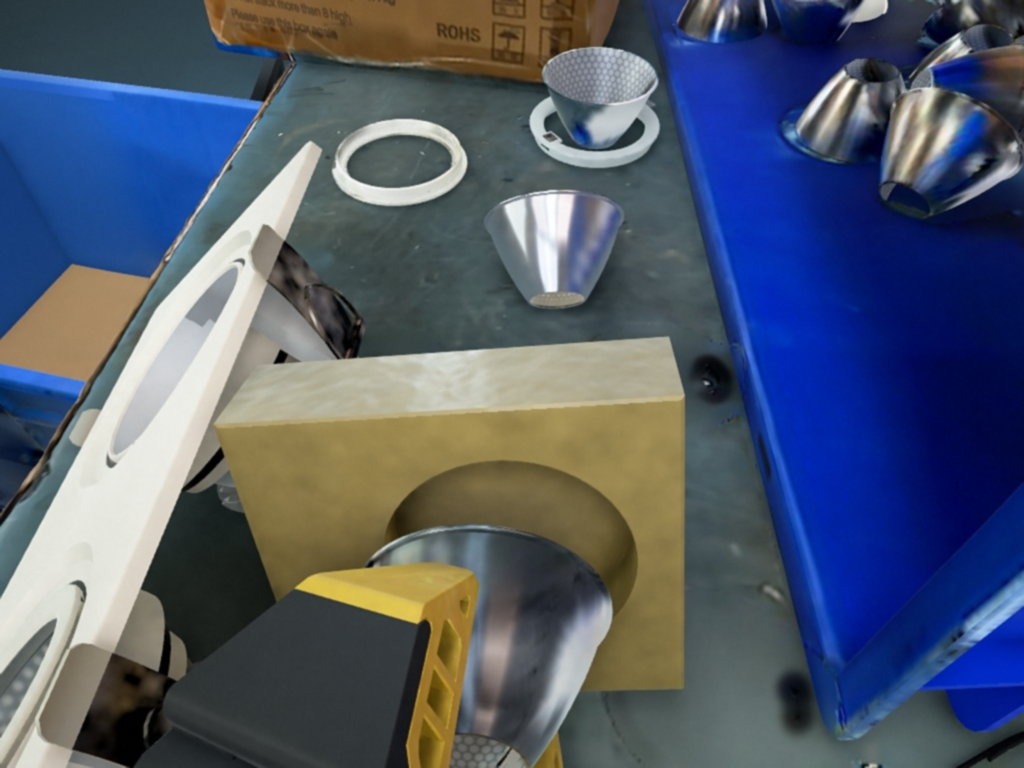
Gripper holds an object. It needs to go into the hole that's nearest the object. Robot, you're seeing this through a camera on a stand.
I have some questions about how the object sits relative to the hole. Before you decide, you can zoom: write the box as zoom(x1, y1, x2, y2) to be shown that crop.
zoom(220, 208, 780, 768)
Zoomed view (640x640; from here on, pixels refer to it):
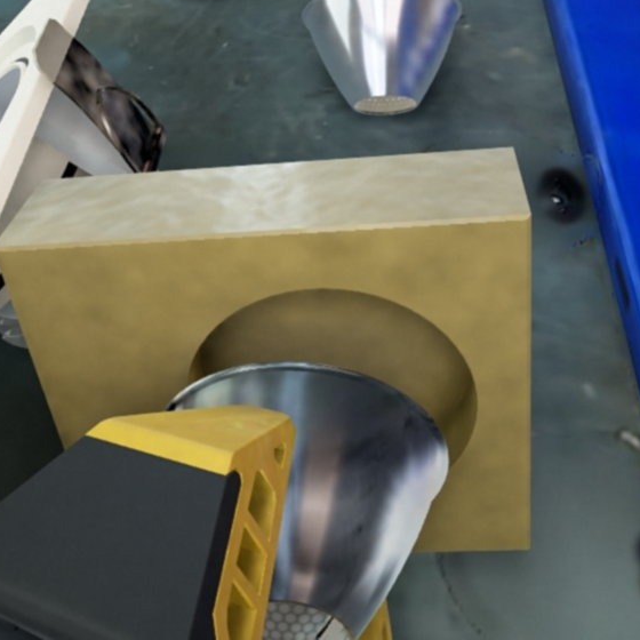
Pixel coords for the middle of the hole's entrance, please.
(330, 407)
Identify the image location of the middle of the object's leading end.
(300, 457)
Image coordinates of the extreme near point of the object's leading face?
(310, 361)
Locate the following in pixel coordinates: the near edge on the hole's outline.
(344, 289)
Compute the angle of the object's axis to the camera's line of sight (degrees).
55°
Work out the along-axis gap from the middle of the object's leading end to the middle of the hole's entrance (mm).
9 mm
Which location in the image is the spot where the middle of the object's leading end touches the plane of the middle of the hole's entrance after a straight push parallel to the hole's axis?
(304, 431)
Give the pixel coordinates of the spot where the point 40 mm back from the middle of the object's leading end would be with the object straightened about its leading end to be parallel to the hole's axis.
(283, 595)
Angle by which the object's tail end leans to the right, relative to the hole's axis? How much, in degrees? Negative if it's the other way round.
1
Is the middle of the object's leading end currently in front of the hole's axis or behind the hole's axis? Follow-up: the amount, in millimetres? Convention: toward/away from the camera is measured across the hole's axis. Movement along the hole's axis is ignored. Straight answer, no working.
behind, 10 mm
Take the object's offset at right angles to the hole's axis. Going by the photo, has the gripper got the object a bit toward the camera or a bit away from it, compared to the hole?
A bit away from the camera, 10 mm.
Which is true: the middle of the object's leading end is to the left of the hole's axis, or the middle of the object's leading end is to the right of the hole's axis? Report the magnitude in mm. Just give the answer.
left, 6 mm
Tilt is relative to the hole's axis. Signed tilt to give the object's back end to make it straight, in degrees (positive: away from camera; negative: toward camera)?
-9°
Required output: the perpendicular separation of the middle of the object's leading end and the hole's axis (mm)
12 mm
